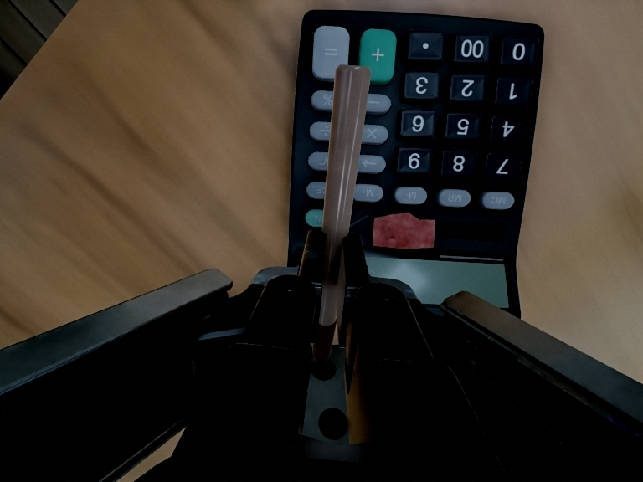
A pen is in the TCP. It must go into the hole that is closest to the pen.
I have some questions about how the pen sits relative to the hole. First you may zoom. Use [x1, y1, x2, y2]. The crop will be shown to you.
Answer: [260, 290, 360, 390]
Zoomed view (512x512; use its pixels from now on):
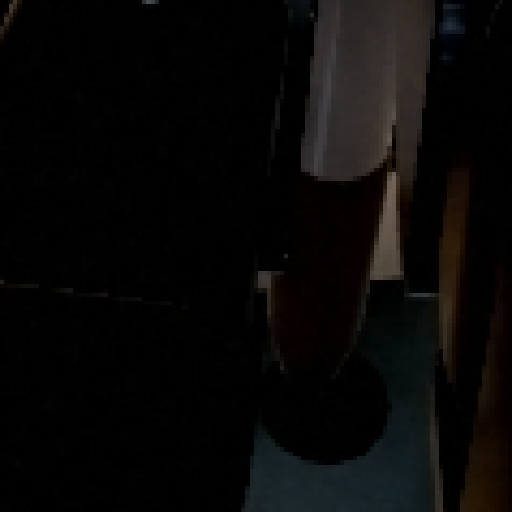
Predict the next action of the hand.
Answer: Shift the pen 1.8 mm right. Then slide it straight in.
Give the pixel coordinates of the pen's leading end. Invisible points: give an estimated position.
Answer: [307, 384]
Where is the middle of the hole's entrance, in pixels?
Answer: [323, 401]
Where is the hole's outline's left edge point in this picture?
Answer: [258, 391]
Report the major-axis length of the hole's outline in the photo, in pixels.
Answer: 132 px
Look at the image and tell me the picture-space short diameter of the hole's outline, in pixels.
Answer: 117 px
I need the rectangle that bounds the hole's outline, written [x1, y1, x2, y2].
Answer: [258, 343, 389, 464]
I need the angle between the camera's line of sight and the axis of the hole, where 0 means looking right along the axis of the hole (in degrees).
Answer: 34°
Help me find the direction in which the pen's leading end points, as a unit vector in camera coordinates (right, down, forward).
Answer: [-0.07, 0.85, 0.52]
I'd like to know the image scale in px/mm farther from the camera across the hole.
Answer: 9.2
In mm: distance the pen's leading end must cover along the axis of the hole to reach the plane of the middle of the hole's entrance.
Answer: 2.1 mm
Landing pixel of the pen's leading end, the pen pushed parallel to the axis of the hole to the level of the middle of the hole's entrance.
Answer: [305, 398]
